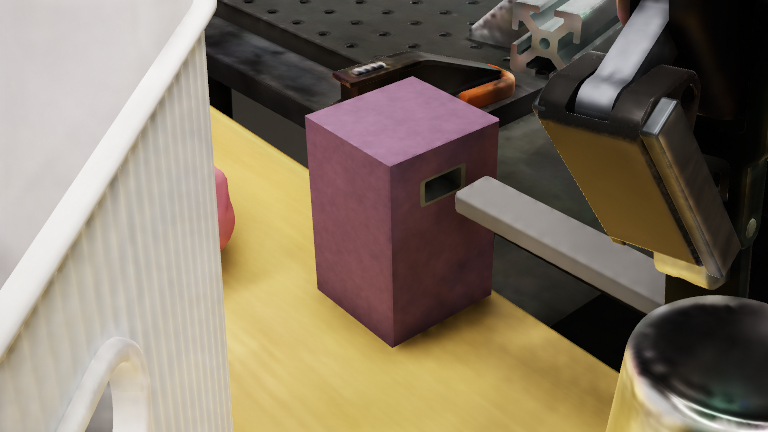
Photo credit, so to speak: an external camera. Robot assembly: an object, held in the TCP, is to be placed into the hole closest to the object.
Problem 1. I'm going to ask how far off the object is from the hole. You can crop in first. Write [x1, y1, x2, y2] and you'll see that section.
[390, 80, 640, 330]
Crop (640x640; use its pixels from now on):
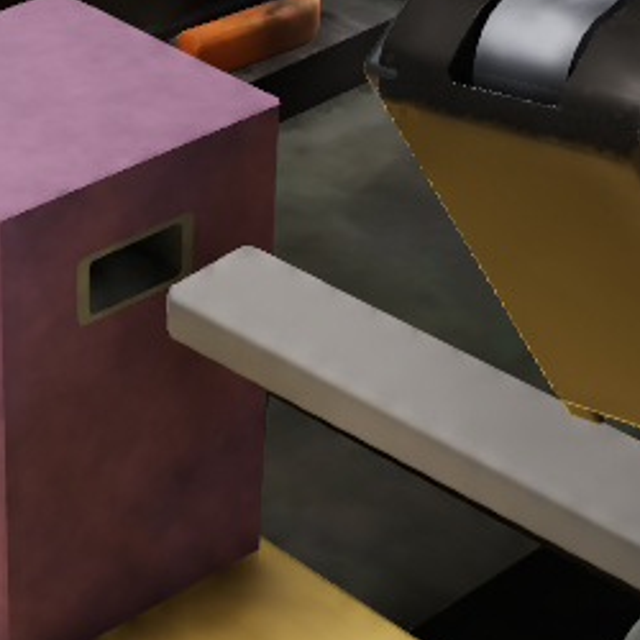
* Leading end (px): [200, 286]
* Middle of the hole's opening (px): [136, 268]
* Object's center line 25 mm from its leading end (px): [344, 362]
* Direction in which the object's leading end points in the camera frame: [-0.70, -0.41, 0.59]
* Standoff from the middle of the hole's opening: 10.4 mm
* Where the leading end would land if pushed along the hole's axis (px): [149, 257]
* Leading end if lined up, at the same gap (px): [187, 298]

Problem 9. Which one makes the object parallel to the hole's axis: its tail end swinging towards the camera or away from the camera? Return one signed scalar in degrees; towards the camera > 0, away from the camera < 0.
5.5

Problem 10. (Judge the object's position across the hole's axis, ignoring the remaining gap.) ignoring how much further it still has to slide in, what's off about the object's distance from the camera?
it's too far

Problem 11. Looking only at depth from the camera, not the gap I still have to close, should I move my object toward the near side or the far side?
Toward the near side.
